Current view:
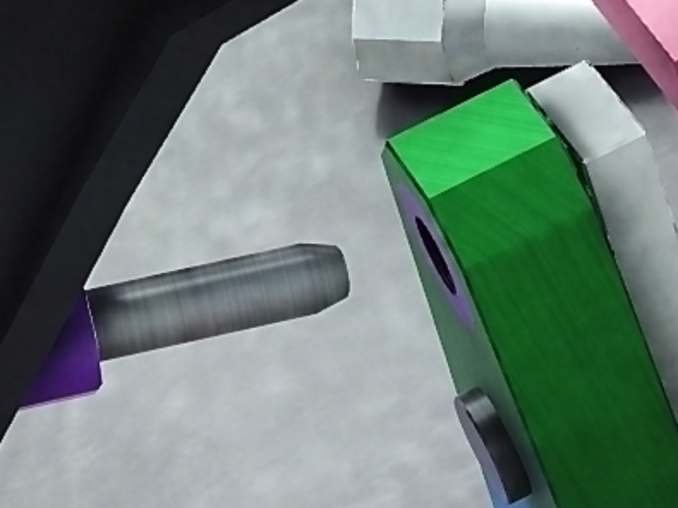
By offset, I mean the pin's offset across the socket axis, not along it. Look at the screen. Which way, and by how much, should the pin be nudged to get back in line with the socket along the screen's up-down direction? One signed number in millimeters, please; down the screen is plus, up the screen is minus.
+3 mm
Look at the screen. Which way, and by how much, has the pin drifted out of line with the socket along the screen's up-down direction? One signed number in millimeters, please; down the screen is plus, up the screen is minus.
-3 mm
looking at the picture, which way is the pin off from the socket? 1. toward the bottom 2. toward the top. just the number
2
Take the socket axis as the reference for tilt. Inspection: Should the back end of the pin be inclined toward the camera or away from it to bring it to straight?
The back end should be inclined 5.6° away from the camera.
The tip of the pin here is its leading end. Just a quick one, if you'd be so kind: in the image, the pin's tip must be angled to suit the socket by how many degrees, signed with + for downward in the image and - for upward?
-14.7°
